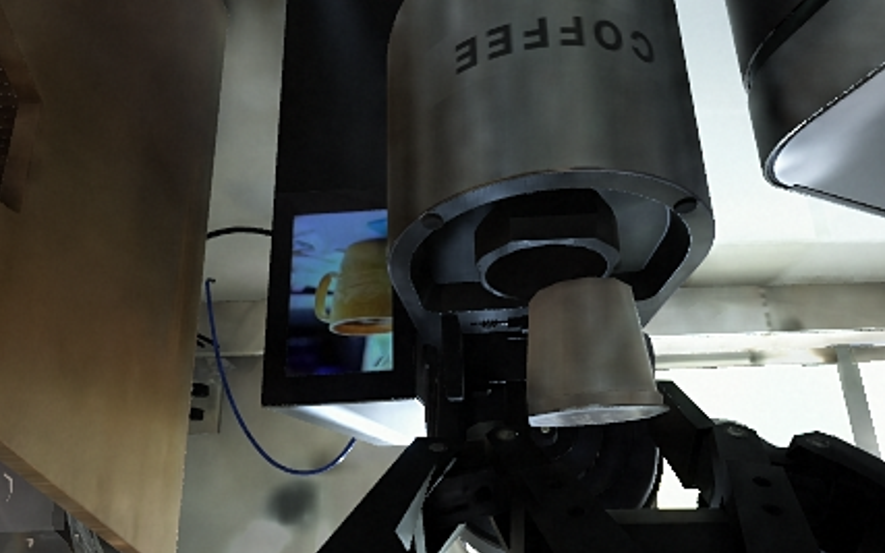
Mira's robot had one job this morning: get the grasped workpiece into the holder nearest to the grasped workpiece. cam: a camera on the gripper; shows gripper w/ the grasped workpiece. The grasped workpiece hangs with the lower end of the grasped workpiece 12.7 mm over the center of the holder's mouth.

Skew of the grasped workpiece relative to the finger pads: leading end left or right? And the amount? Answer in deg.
Left, 3°
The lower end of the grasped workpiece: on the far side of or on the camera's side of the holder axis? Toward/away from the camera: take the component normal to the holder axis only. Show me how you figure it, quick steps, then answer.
Leading end at (579, 297), holder at (545, 273)
Gap along the axis ≈ 12.7 mm
Pushed straight in, it lands at (576, 265)
Its miss has a component of 4.1 px towards the camera
Scale that way ≈ 1.2 px/mm
Offset = 4.1 / 1.2 = 3.4 mm
Final answer: Camera's side
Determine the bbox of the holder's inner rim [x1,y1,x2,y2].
[485, 242, 606, 297]
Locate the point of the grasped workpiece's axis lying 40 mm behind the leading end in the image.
(591, 405)
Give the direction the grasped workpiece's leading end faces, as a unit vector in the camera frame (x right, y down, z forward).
[-0.06, -0.98, 0.20]
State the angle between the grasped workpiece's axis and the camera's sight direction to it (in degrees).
69°
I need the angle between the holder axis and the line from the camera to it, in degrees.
64°
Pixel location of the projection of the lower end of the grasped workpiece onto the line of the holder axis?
(548, 304)
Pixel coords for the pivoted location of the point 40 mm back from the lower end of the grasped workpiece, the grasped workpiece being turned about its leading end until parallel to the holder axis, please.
(591, 405)
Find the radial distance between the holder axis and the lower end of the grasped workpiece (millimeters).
12.2 mm
